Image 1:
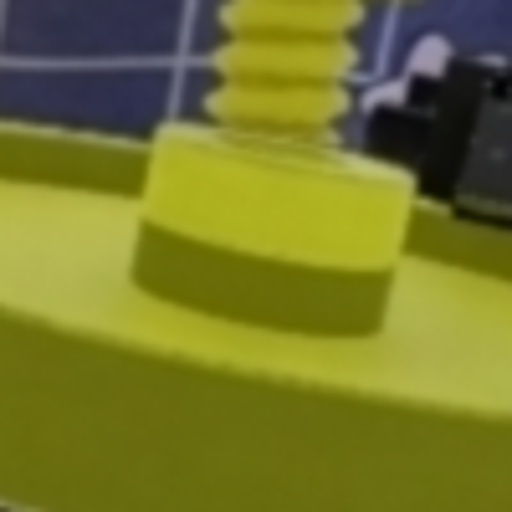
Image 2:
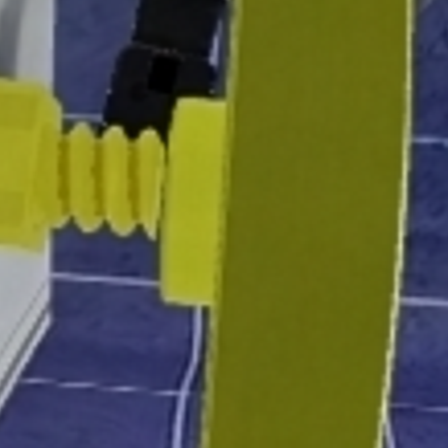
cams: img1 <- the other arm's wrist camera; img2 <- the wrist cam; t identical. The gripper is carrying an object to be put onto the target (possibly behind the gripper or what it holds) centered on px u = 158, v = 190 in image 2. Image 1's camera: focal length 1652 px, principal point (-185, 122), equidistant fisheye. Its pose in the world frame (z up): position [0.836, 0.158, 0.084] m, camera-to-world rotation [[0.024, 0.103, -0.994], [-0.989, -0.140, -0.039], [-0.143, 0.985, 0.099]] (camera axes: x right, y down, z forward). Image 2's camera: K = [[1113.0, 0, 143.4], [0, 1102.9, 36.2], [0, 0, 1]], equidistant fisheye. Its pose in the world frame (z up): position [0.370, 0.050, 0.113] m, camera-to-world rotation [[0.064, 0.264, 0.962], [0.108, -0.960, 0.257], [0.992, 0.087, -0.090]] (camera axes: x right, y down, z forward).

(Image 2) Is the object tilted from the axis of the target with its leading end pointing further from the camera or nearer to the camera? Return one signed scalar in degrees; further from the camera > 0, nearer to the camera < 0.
1
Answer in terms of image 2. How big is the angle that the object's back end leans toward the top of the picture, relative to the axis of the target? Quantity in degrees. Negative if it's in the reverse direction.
1
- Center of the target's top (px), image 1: (278, 131)
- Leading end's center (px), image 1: (286, 151)
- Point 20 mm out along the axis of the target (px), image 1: (256, 257)
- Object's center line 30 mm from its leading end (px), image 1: (248, 337)
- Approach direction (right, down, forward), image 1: [0.14, -0.98, -0.10]
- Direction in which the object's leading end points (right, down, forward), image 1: [0.16, -0.98, -0.13]
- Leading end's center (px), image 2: (171, 200)
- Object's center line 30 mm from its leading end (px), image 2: (322, 210)
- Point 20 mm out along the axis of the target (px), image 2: (258, 199)
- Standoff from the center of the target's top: 2.8 mm
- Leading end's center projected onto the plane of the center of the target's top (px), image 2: (157, 198)
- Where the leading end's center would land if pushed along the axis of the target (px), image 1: (289, 133)
